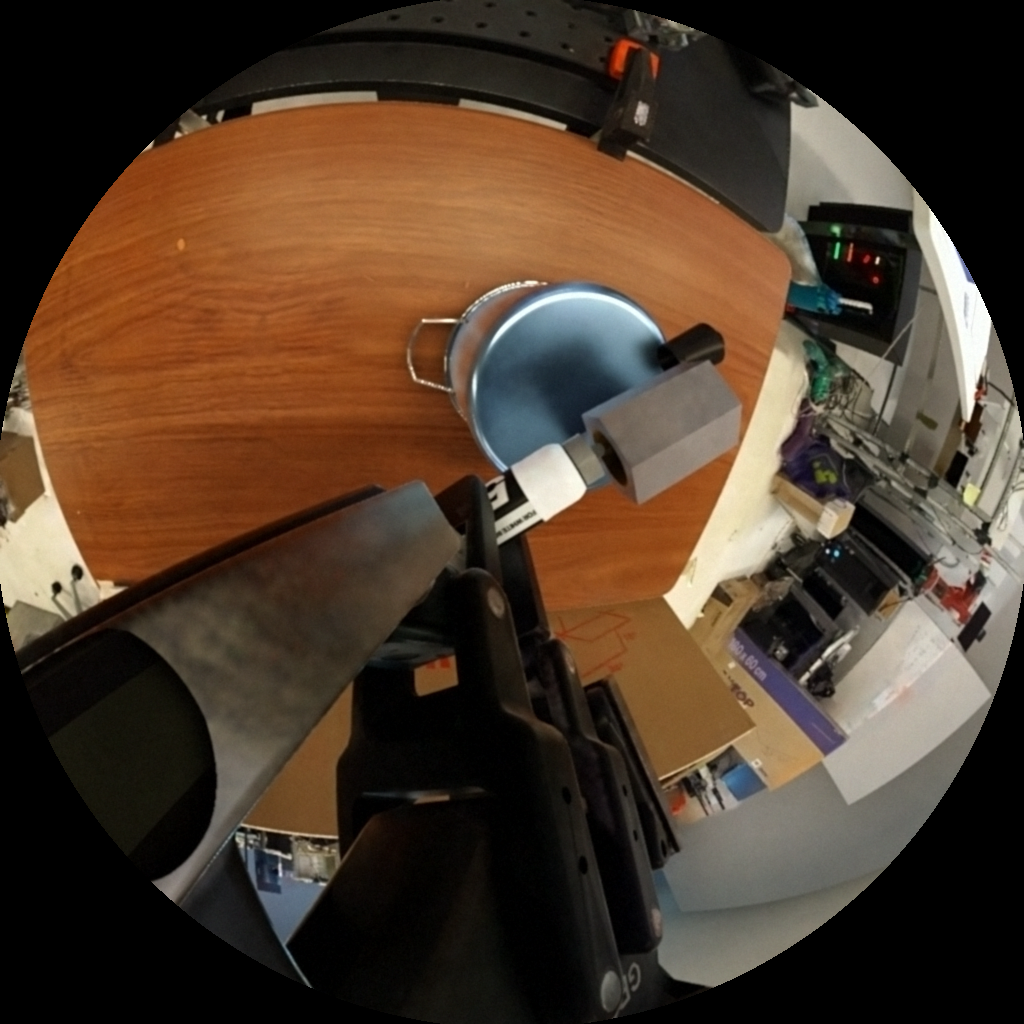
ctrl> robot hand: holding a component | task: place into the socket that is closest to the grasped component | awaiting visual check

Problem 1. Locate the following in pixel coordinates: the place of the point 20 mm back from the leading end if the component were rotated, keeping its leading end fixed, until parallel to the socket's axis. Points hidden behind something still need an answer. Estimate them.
(537, 483)
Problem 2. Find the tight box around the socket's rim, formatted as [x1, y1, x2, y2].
[592, 429, 627, 486]
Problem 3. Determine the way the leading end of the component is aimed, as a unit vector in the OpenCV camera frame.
[0.84, -0.52, -0.16]
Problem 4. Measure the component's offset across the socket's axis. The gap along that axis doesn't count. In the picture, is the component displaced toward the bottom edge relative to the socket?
No
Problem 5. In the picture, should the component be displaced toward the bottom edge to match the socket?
Yes
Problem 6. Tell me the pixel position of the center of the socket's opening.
(609, 458)
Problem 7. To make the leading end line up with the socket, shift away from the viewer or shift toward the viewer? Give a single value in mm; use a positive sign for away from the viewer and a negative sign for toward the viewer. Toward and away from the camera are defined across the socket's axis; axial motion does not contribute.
+4.4
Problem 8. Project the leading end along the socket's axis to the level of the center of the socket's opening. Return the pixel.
(606, 444)
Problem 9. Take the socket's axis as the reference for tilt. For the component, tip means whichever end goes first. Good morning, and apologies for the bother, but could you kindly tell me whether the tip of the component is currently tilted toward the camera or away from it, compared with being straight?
Toward
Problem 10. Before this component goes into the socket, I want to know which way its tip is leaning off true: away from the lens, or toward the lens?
Toward the lens
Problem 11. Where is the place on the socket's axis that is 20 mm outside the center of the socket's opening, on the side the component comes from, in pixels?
(547, 493)
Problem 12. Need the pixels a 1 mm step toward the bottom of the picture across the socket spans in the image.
3.6
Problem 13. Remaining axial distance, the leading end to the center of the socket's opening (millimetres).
1.0 mm
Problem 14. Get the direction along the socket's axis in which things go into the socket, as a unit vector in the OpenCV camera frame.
[0.87, -0.49, -0.06]
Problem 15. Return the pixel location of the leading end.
(603, 446)
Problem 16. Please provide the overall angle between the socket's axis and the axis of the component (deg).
6
